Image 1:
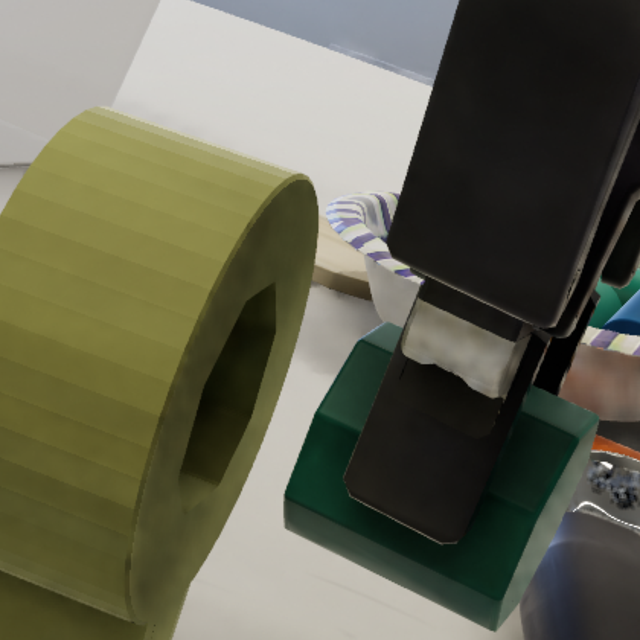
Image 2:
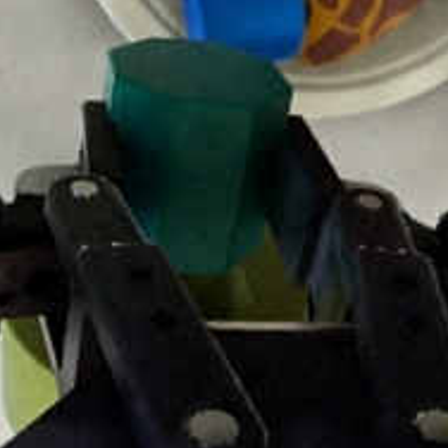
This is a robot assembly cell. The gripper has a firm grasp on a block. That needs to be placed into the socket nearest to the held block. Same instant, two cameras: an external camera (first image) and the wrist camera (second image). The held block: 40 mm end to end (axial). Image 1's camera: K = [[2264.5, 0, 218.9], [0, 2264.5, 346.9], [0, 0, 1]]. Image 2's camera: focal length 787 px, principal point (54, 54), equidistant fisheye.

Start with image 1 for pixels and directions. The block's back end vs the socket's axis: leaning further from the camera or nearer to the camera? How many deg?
1 degree nearer

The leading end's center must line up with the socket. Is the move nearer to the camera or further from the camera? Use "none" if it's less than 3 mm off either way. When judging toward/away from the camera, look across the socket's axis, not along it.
none
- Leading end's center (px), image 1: (331, 426)
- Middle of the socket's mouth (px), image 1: (229, 401)
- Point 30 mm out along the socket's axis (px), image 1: (392, 462)
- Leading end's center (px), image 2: (174, 228)
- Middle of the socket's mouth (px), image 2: (165, 281)
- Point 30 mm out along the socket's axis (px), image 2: (179, 181)
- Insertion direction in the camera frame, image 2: [-0.03, 0.91, 0.42]
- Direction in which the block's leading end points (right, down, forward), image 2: [-0.07, 0.93, 0.35]
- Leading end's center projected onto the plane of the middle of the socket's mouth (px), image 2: (166, 287)
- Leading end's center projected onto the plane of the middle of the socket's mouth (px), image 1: (232, 389)

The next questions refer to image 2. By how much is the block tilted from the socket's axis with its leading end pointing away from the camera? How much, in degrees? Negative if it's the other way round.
-5

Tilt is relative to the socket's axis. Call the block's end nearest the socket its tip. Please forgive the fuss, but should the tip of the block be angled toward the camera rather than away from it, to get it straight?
No
